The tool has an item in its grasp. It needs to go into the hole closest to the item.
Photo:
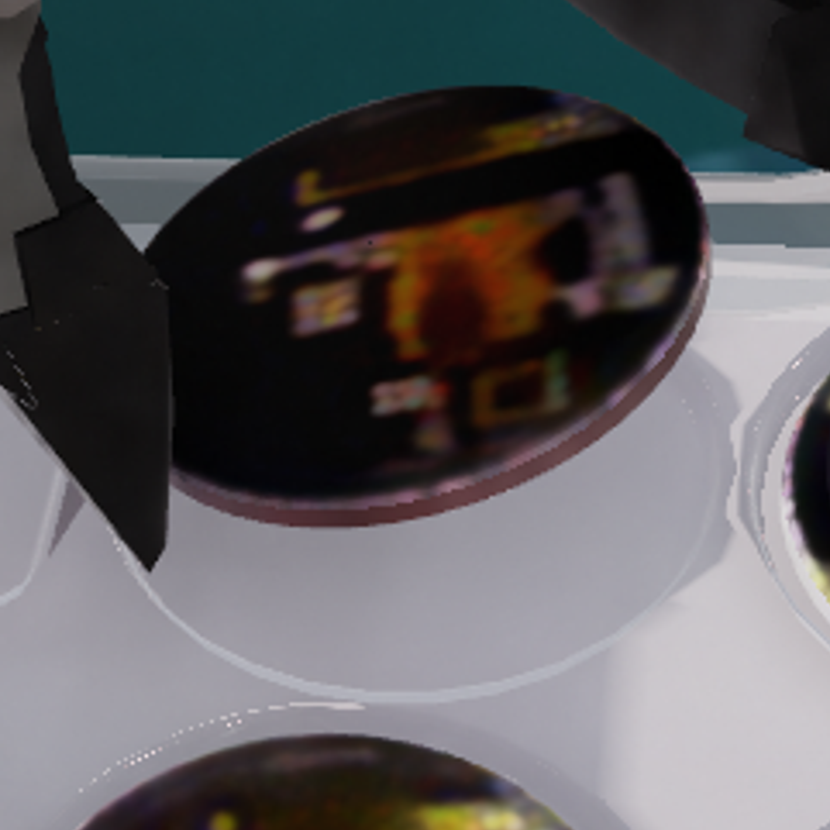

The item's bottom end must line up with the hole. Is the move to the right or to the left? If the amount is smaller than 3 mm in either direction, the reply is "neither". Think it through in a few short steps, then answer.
Bottom at [402, 311], hole at [408, 453]
Gap along the axis ≈ 14.9 mm
Pushed straight in, it lands at [403, 450]
Its miss has a component of 4.8 px to the left
Scale that way ≈ 12.49 px/mm
Offset = 4.8 / 12.49 = 0.4 mm
Answer: neither
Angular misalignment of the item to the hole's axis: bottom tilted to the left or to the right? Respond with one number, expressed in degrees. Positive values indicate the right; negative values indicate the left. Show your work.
Bottom at [402, 311]
10 mm back along its center line: [373, 207]
If it were straight, that would be at [401, 207]
The difference has a component of 27.9 px to the left
At about 13.91 px/mm, that's 27.9 / 13.91 = 2.0 mm
Its top leans asin(2.0 / 10) = 12° that way, so its bottom points to the right
Answer: 12
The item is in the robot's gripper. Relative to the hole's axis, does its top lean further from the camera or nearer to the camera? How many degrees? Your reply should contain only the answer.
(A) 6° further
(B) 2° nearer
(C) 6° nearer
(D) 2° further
D
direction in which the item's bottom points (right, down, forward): [0.32, 0.58, 0.75]
